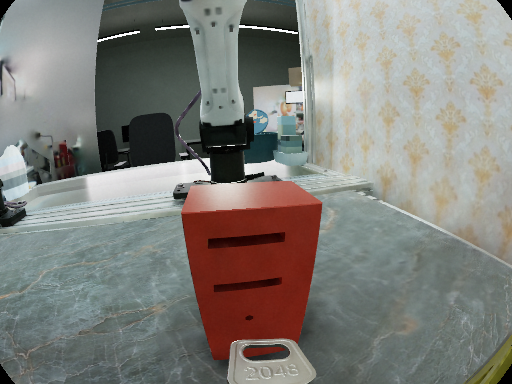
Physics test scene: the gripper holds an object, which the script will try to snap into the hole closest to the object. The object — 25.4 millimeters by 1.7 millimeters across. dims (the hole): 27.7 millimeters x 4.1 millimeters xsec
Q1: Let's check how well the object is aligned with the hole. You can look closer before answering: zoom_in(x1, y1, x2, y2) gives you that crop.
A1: zoom_in(180, 204, 360, 384)
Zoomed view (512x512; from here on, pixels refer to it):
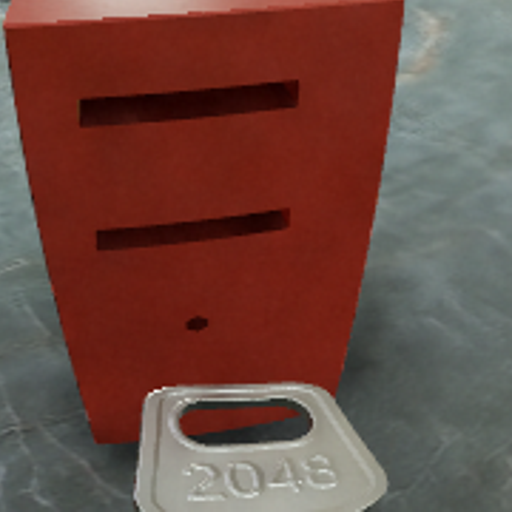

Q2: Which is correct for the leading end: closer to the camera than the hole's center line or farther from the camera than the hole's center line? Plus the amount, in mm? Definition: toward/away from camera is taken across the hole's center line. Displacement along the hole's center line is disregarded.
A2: 3.3 mm farther

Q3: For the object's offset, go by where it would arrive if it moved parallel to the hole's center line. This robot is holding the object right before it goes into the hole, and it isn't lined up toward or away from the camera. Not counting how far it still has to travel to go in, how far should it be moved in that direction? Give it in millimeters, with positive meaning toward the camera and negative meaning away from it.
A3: +3.3 mm

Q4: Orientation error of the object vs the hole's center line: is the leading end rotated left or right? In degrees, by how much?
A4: 0 deg

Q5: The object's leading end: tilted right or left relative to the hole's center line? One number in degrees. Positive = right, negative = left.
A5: 0

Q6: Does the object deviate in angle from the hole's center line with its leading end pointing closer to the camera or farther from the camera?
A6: Farther

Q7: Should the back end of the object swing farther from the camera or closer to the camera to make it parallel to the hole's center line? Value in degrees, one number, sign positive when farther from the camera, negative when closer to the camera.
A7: 5

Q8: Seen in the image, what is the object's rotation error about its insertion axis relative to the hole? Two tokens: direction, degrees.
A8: clockwise 12

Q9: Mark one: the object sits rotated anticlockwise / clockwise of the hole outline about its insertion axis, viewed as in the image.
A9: clockwise

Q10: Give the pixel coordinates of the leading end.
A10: [236, 388]

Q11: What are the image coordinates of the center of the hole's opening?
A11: [194, 231]

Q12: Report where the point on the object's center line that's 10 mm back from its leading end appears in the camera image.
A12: [255, 457]

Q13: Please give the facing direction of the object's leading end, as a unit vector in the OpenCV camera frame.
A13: [-0.17, -0.21, 0.96]

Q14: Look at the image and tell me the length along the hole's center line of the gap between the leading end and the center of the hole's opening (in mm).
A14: 25.1

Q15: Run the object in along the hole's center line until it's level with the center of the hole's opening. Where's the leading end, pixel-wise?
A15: [198, 247]
